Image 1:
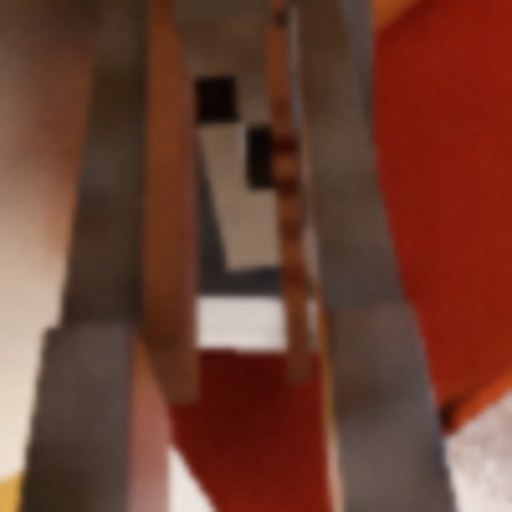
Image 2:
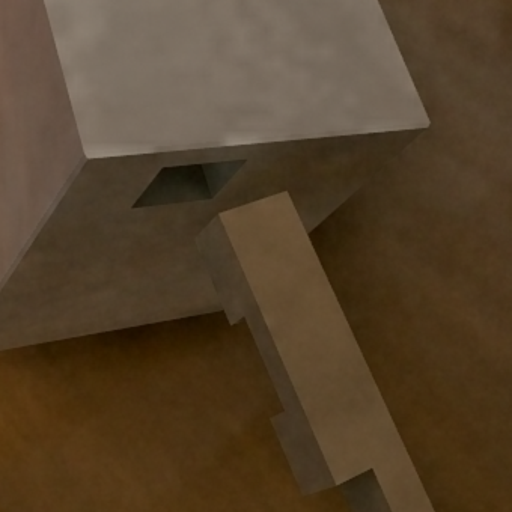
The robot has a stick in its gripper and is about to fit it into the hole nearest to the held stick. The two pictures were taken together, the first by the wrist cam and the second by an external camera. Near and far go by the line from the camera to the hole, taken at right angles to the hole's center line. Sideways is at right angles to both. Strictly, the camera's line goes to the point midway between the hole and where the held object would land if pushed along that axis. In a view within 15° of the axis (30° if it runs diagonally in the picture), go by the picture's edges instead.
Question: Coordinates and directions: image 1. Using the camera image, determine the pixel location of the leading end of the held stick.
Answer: (256, 239)

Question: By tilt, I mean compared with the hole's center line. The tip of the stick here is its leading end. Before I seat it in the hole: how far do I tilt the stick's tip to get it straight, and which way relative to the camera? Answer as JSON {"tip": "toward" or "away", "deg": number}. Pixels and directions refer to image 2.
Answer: {"tip": "away", "deg": 7.3}

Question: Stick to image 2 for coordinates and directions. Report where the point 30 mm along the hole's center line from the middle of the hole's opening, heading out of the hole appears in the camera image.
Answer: (267, 440)

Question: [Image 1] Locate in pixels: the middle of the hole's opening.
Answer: (281, 241)

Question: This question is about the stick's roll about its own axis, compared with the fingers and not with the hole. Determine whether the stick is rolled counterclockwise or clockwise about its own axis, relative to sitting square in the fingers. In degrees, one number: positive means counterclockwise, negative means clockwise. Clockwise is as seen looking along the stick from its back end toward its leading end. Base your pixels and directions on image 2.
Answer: 1.3

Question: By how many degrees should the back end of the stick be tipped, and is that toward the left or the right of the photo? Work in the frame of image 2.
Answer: 5.8°, toward the left.

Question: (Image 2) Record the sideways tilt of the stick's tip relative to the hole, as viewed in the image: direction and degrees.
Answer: Left, 5.8°

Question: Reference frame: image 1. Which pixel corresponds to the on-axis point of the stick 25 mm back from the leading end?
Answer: (248, 177)

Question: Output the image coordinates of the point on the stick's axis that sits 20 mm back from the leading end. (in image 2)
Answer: (312, 378)

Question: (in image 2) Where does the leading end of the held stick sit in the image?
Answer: (239, 215)

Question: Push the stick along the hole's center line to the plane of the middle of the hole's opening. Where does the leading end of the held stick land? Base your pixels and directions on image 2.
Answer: (226, 175)

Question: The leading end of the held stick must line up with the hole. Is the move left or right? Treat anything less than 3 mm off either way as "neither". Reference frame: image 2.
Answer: left

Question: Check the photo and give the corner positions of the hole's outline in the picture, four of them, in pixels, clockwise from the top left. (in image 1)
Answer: (248, 207), (315, 211), (315, 276), (245, 273)

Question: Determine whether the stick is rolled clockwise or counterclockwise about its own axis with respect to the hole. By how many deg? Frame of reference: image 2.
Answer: 6.1 degrees counterclockwise

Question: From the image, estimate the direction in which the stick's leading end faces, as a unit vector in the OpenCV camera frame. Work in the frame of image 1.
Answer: [0.00, 0.50, 0.87]

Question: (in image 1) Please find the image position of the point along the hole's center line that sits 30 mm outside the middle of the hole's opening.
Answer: (309, 181)

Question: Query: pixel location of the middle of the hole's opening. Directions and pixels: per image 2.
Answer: (188, 184)

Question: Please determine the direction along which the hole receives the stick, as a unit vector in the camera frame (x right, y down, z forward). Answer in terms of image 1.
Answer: [-0.15, 0.44, 0.89]

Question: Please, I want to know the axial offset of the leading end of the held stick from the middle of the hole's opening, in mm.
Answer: 5.2

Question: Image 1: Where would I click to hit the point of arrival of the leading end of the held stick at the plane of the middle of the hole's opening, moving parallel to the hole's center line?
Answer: (253, 248)
